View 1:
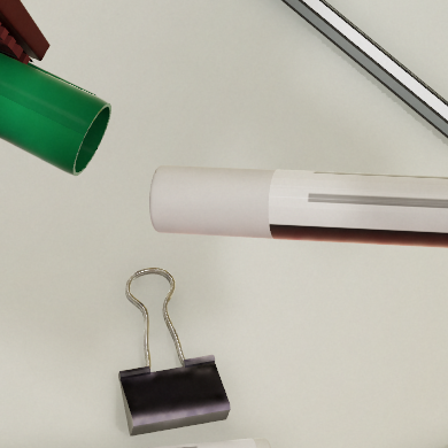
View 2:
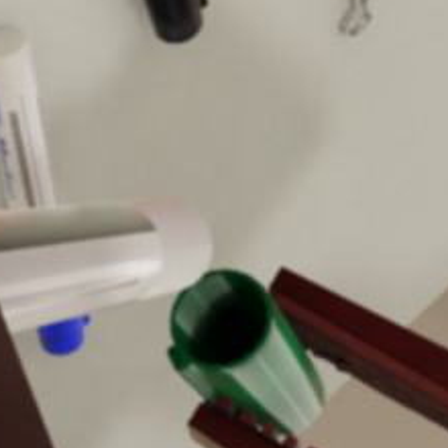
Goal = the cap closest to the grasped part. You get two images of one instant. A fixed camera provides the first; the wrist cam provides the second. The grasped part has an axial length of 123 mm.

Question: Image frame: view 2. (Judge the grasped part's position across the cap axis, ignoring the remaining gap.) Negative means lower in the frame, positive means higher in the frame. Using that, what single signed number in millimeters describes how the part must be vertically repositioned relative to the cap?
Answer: -6.3 mm

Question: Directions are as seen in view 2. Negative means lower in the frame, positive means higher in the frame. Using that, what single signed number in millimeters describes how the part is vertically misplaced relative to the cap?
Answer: +6.3 mm

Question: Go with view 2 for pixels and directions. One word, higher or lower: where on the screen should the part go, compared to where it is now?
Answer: lower

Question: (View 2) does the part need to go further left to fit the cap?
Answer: no

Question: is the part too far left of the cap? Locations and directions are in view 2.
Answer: yes

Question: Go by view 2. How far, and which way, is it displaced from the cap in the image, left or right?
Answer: 3.2 mm left

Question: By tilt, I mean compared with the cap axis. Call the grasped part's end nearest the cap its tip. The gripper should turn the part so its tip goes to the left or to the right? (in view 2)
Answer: So the tip goes to the left.

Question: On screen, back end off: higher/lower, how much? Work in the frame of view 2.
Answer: Lower, 23.0°

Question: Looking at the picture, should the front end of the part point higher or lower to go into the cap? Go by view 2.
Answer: lower

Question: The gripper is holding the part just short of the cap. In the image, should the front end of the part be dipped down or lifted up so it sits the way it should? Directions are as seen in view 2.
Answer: down
